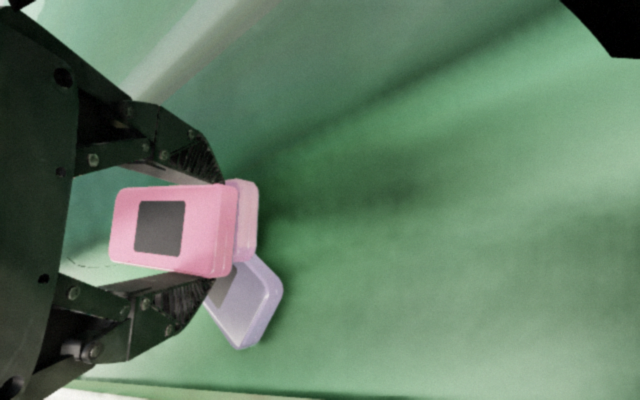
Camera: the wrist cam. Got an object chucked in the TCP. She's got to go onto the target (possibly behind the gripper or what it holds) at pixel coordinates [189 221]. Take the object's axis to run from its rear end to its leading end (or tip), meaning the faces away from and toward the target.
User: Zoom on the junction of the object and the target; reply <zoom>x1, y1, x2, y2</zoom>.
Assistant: <zoom>110, 130, 310, 330</zoom>
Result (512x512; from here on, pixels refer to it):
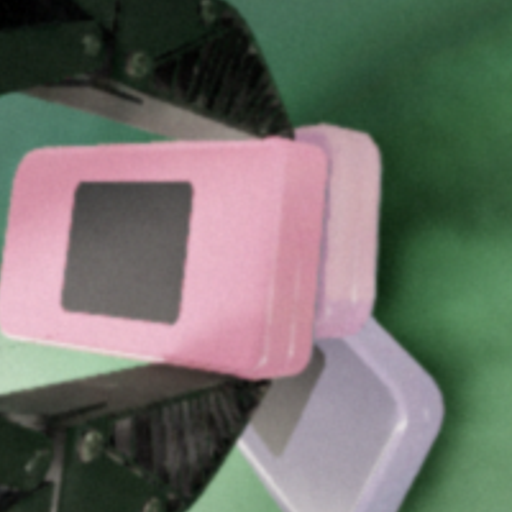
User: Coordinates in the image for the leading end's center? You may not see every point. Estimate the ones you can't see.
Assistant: [177, 251]
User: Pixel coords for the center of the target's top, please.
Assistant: [204, 233]
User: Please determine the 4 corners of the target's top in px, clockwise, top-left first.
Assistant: [116, 155], [338, 119], [325, 341], [99, 322]
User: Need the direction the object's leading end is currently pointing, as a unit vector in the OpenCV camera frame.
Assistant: [0.47, 0.13, 0.87]
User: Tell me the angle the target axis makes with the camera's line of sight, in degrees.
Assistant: 59
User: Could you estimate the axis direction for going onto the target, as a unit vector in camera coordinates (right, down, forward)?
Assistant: [0.57, 0.13, 0.81]
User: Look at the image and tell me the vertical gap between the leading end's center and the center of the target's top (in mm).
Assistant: 8.7
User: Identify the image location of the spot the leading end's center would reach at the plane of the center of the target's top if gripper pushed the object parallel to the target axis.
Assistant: [207, 253]
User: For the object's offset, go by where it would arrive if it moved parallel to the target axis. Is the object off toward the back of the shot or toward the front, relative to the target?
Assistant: Toward the front
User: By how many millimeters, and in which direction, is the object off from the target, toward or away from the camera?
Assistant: 2.8 mm toward the camera
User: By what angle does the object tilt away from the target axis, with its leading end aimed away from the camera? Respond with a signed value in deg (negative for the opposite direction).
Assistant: 7
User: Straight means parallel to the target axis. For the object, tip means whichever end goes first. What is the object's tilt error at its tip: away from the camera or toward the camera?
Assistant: The tip is off by 7° away from the camera.
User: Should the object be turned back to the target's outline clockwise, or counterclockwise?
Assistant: counterclockwise
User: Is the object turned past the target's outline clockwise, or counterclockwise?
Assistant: clockwise
